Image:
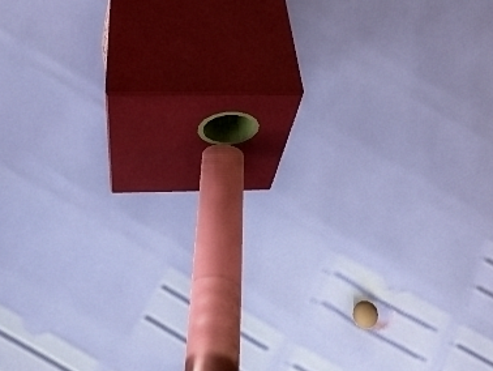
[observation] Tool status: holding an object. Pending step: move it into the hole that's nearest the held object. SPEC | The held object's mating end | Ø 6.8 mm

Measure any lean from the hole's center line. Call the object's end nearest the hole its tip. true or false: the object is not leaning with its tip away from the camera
false
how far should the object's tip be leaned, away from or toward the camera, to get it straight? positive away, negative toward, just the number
-3°
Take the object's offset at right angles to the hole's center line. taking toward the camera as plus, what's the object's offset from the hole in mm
-4.3 mm
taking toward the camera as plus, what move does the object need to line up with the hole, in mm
+4.3 mm
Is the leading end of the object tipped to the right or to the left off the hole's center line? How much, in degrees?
Right, 7 degrees
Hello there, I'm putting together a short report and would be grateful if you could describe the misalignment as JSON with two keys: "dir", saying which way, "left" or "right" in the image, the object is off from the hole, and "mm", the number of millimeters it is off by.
{"dir": "left", "mm": 1.1}
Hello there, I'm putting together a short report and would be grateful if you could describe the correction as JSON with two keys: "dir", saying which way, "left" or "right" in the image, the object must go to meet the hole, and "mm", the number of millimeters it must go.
{"dir": "right", "mm": 1.1}
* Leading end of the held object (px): (223, 150)
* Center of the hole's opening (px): (228, 128)
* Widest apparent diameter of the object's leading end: 41 px
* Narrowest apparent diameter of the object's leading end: 23 px
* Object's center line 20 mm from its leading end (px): (216, 273)
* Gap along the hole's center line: 1.3 mm
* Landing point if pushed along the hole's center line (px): (222, 143)
